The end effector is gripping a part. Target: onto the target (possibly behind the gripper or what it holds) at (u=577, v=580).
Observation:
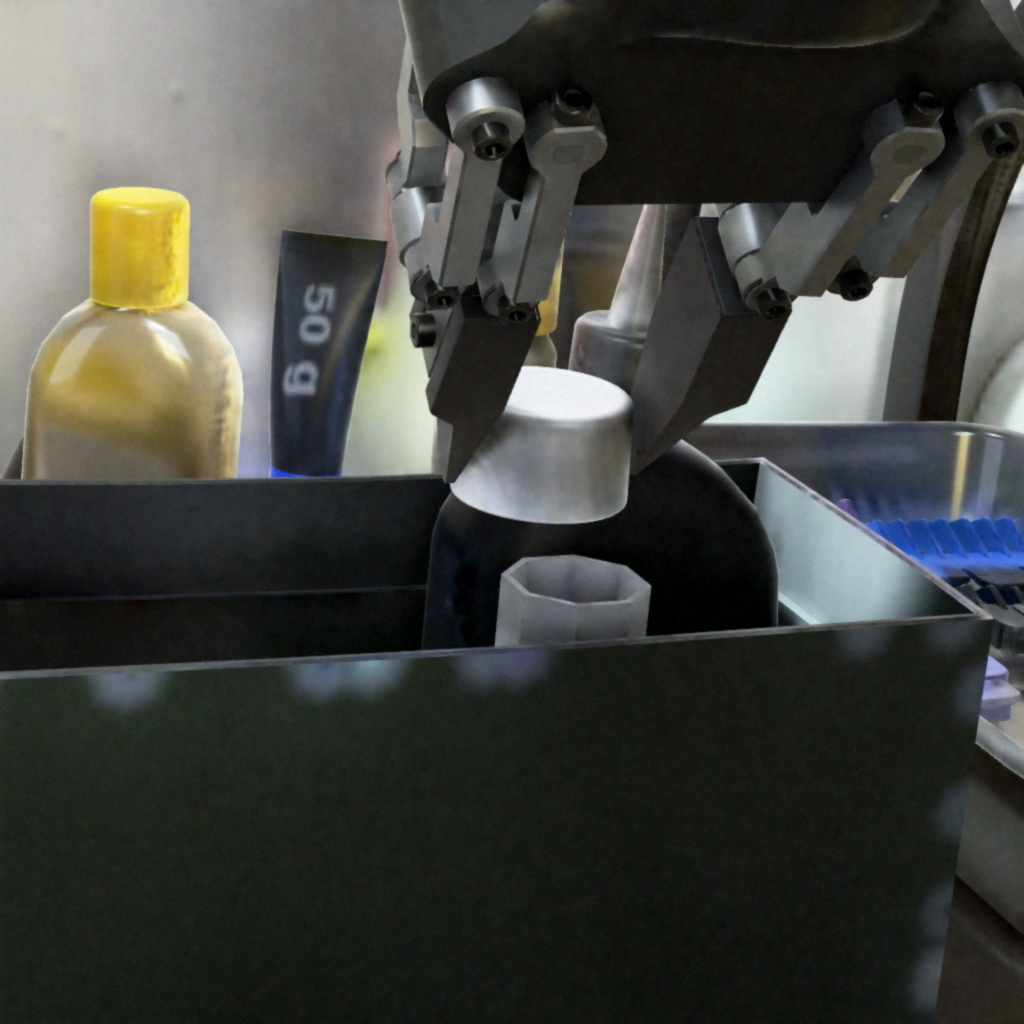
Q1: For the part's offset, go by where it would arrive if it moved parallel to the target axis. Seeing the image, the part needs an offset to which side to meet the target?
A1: The right
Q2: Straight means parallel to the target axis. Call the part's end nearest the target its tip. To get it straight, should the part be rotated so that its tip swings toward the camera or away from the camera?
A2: Toward the camera
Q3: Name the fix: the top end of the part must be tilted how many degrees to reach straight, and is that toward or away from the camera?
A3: 2 degrees away from the camera
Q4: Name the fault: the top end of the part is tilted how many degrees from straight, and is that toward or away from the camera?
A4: 2 degrees toward the camera
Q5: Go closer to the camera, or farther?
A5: Farther.
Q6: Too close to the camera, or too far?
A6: Too close.
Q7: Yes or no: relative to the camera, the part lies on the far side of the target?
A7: No
